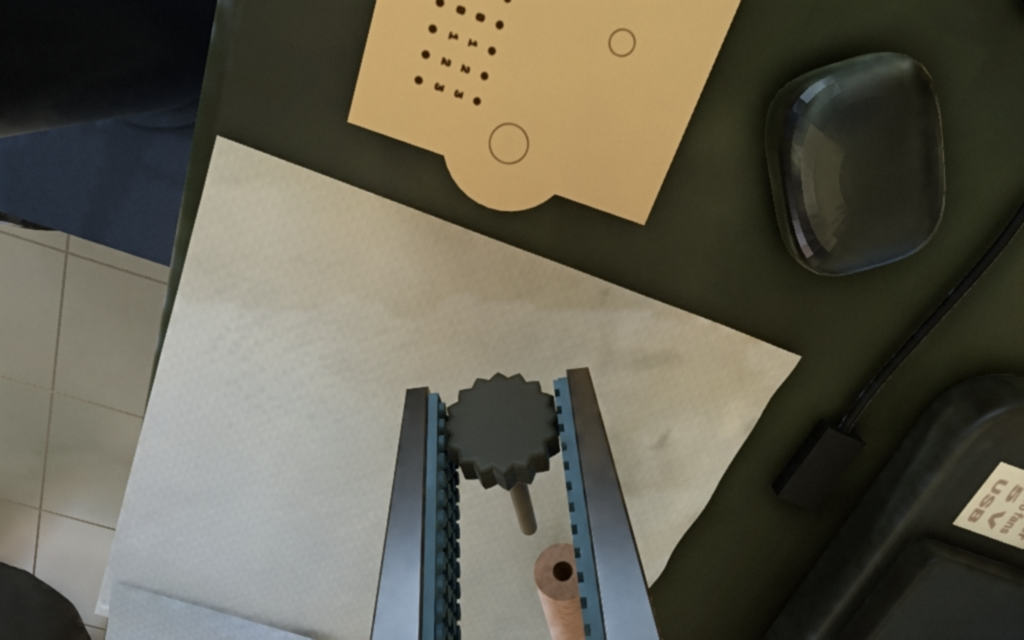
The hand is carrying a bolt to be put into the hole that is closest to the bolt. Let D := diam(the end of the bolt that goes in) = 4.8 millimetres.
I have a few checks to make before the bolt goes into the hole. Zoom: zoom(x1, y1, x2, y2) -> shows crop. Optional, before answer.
zoom(470, 440, 630, 600)
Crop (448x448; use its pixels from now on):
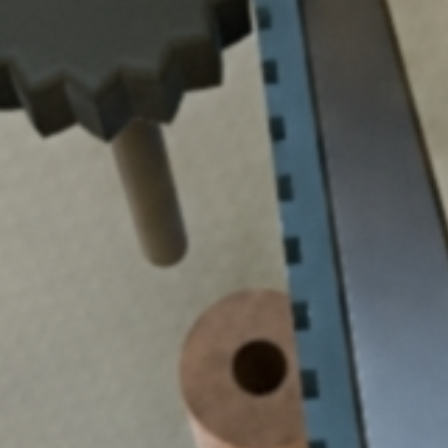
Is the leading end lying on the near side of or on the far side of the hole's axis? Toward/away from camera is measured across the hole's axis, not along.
Far side
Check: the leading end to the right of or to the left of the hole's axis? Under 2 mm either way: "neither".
Left
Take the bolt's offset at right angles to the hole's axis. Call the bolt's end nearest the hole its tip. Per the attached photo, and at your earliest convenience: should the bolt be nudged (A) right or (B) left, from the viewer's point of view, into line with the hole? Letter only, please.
A
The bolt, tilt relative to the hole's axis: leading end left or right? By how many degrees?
0°
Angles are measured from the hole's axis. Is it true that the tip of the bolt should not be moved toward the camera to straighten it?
No
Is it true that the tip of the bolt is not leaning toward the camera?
Yes
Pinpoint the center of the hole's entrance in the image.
(259, 367)
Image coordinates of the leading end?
(164, 245)
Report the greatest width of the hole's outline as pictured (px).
55
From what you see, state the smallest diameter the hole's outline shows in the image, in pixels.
54
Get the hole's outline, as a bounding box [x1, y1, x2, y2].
[232, 340, 286, 394]
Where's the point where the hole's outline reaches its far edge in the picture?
(253, 341)
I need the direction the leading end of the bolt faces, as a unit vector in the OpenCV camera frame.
[0.12, 0.62, 0.78]
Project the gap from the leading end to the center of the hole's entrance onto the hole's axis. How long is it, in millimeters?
24 mm
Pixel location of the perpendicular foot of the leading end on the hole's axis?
(240, 275)
